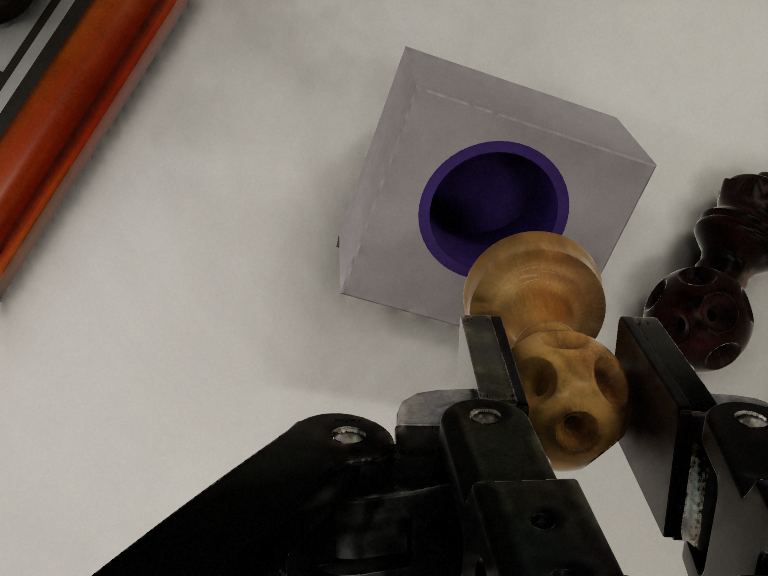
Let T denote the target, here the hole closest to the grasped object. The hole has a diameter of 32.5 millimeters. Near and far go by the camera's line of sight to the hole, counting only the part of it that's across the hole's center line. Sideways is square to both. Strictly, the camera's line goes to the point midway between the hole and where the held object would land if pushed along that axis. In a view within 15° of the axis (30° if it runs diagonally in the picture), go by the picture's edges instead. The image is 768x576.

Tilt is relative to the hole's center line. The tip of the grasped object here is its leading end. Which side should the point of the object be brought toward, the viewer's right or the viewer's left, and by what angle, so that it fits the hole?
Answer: The viewer's left, 1.8°
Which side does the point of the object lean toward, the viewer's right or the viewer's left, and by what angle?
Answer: The viewer's right, 1.8°
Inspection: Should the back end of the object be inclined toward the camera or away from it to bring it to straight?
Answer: The back end should be inclined 4.7° away from the camera.
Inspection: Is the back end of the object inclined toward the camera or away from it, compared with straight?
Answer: The back end is inclined 4.7° toward the camera.
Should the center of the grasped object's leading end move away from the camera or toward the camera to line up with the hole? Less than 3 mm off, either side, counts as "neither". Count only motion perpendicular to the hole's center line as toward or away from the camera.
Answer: toward
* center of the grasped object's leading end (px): (531, 293)
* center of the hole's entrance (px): (493, 213)
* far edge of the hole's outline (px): (513, 265)
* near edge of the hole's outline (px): (472, 157)
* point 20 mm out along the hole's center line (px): (506, 248)
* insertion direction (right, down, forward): [-0.05, -0.48, 0.88]
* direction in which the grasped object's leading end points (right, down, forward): [0.01, -0.42, 0.91]
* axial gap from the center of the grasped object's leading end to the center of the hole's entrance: 36 mm
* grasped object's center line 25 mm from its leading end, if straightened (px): (555, 355)
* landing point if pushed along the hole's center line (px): (505, 224)
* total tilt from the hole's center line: 5.0°
